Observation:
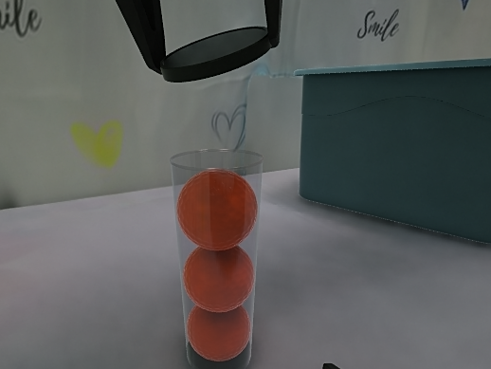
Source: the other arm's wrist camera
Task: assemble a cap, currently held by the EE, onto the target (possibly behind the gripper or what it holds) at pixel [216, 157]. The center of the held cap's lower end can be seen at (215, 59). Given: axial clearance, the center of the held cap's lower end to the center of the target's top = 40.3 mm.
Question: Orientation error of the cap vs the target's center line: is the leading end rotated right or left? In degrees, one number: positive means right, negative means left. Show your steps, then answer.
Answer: Leading end at (215, 59)
10 mm back along its center line: (209, 31)
If it were straight, that would be at (215, 30)
The difference has a component of 5.6 px left
At about 2.46 px/mm, that's 5.6 / 2.46 = 2.3 mm
Its top leans asin(2.3 / 10) = 13° that way, so its leading end points right
Answer: 13

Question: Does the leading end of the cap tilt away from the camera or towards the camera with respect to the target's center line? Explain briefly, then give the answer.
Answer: If it were straight, the cap would be seen about 94° from end-on
It's seen about 78° from end-on
Its top leans 94 - 78 = 16° towards the camera, so its leading end points away from the camera
Answer: away

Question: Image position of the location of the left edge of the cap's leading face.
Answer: (163, 75)

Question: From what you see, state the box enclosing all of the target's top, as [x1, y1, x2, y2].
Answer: [169, 148, 264, 168]

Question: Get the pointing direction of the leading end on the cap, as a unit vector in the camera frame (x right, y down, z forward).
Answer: [0.25, 0.68, 0.69]

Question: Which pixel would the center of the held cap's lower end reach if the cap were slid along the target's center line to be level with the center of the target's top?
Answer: (216, 157)
